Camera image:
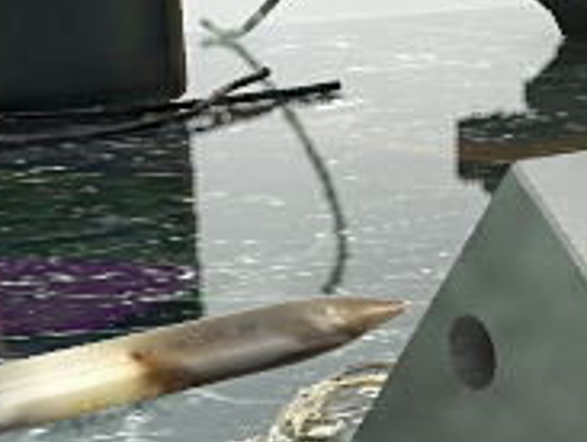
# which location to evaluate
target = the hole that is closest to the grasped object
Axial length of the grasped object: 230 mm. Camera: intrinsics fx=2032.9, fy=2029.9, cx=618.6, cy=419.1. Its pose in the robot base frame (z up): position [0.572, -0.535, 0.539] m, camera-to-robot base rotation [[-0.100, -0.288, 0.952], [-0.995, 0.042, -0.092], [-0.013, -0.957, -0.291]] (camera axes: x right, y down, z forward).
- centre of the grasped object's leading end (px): [401, 306]
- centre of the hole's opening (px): [472, 352]
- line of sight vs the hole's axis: 53.6°
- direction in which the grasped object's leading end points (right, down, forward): [0.85, -0.23, 0.47]
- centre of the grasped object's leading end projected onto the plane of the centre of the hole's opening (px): [453, 295]
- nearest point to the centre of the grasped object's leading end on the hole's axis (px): [420, 364]
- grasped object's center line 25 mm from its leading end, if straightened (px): [126, 364]

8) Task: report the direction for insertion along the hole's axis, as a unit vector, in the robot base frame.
[0.60, -0.80, 0.00]

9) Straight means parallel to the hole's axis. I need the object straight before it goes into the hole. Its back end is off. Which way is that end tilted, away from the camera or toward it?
Away from the camera.

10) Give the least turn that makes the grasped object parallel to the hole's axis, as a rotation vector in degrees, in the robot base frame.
[3, 2, 11]

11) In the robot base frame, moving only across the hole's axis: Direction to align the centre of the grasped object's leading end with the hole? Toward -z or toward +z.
-z

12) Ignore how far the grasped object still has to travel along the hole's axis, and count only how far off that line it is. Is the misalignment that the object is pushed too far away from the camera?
Yes

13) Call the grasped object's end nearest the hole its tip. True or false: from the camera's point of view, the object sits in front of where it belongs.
False

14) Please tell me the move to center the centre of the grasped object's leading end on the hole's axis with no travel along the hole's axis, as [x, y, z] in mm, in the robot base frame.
[-1.8, -1.3, -4.5]
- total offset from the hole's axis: 0.5 cm
